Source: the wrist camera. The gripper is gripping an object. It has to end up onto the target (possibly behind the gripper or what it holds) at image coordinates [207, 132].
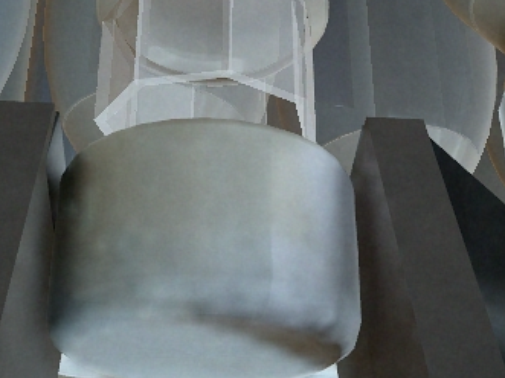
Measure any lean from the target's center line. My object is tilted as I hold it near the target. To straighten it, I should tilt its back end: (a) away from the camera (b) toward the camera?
a
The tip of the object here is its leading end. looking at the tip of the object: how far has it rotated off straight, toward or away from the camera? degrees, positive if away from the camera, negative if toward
+3°
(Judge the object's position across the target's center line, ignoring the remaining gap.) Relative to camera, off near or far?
Near
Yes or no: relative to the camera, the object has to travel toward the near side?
No
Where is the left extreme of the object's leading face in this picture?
(61, 192)
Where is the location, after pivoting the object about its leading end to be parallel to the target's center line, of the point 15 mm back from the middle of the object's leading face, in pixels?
(204, 327)
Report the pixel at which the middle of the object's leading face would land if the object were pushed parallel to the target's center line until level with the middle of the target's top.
(208, 120)
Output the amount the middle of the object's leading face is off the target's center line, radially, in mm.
2.8 mm
